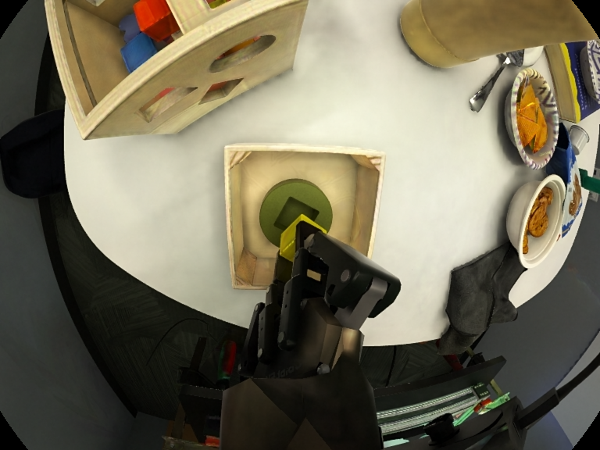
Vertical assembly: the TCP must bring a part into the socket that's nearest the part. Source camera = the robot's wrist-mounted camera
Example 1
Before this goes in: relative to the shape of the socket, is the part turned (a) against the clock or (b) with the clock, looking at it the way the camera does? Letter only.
b

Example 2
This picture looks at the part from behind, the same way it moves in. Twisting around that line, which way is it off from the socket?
Clockwise.

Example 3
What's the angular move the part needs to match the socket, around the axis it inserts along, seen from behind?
10 degrees counterclockwise

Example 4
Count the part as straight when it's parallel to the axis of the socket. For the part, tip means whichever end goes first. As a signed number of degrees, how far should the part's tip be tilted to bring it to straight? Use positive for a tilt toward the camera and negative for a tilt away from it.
-13°

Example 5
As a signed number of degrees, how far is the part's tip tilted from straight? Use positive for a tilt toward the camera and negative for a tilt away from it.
+13°

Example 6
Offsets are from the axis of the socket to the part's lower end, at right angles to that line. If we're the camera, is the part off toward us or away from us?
away from us

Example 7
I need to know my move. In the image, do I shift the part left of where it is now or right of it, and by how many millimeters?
Left of it, 4 mm

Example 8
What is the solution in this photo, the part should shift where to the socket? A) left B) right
A
